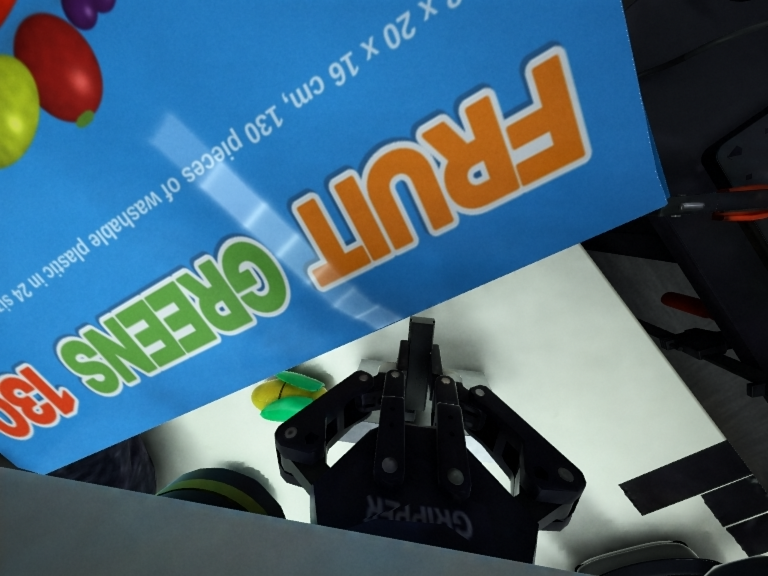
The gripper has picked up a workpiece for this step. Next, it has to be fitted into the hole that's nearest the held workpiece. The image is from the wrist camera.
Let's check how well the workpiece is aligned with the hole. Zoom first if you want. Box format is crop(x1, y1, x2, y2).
crop(360, 300, 500, 440)
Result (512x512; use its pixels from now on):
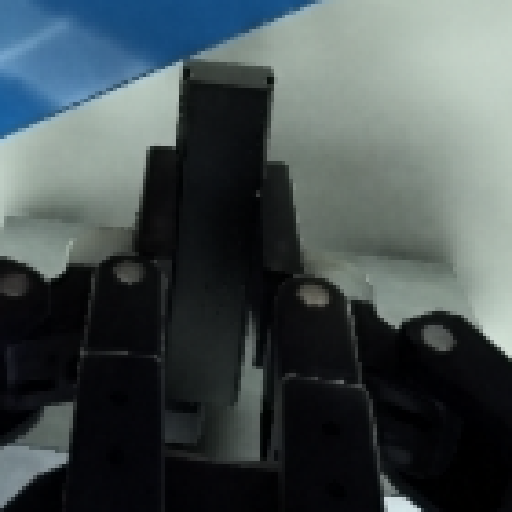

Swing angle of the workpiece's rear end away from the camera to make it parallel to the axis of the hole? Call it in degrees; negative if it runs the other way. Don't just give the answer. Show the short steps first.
If it were straight, the workpiece would be seen about 52° from end-on
It's seen about 55° from end-on
Its rear end leans 55 - 52 = 3° further from the camera, so its leading end points nearer to the camera
Answer: -3

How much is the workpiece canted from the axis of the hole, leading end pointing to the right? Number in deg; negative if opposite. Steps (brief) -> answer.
Leading end at (195, 377)
50 mm back along its center line: (218, 157)
If it were straight, that would be at (217, 164)
The difference has a component of 0.9 px to the right
At about 5.03 px/mm, that's 0.9 / 5.03 = 0.2 mm
Its rear end leans asin(0.2 / 50) = 0° that way
Answer: 0

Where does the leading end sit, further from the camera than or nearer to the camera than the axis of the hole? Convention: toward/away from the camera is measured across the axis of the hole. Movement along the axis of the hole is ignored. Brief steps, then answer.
Leading end at (195, 377), hole at (153, 402)
Gap along the axis ≈ 5.8 mm
Pushed straight in, it lands at (193, 400)
Its miss has a component of 7.7 px further from the camera
Scale that way ≈ 3.27 px/mm
Offset = 7.7 / 3.27 = 2.4 mm
Answer: further

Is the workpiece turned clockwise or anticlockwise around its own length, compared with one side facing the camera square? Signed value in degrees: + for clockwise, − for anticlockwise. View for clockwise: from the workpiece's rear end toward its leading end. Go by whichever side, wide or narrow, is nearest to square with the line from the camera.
-2

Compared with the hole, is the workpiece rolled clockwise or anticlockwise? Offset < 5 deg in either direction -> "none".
none

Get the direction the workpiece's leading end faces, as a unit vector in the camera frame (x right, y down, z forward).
[-0.07, 0.98, 0.19]

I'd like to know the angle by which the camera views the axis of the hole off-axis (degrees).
50 deg
